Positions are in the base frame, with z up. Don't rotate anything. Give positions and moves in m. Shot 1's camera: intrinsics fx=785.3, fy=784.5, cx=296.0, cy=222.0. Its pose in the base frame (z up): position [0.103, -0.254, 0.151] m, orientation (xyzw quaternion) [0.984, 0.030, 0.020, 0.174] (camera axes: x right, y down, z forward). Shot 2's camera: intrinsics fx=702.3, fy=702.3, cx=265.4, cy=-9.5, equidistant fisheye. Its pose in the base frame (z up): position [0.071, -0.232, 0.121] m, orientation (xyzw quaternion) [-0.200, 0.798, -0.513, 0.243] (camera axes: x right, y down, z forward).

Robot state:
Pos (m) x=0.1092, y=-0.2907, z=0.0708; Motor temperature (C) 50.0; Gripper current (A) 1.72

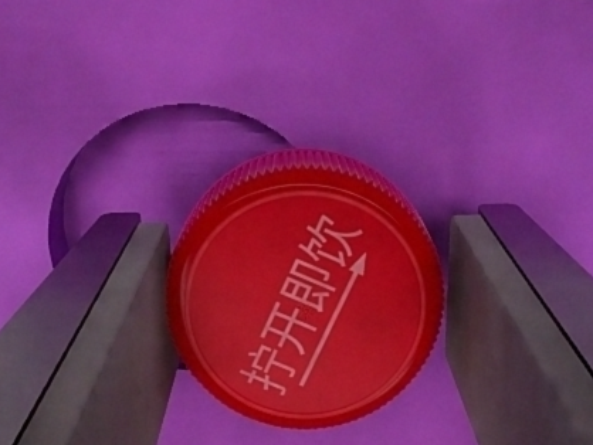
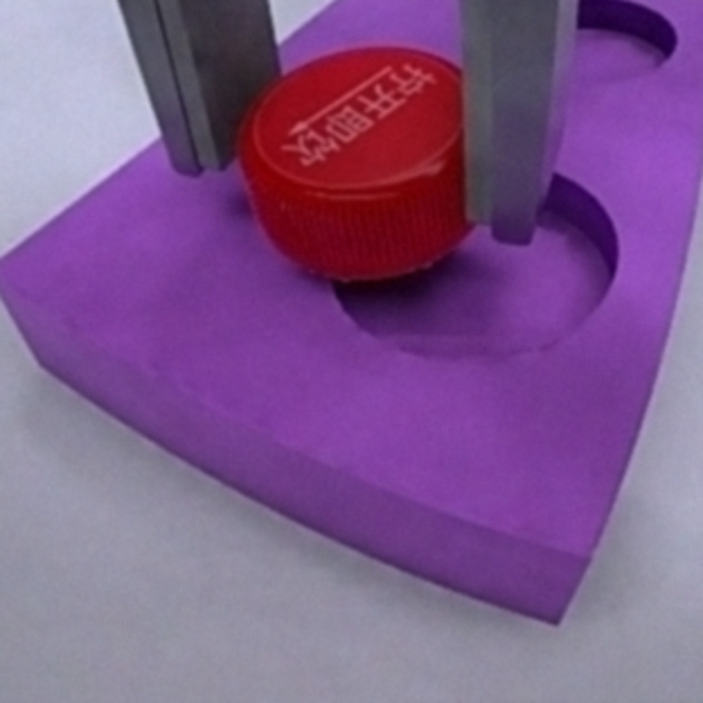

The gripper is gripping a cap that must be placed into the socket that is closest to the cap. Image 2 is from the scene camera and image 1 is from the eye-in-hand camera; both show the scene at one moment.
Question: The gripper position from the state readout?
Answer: x=0.1092, y=-0.2907, z=0.0708

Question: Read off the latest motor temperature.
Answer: 50.0 C

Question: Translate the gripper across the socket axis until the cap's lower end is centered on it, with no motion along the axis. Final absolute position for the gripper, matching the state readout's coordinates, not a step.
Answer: x=0.0957, y=-0.2901, z=0.0708

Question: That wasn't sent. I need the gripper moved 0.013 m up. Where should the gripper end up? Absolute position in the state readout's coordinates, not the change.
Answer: x=0.1092, y=-0.2907, z=0.0838
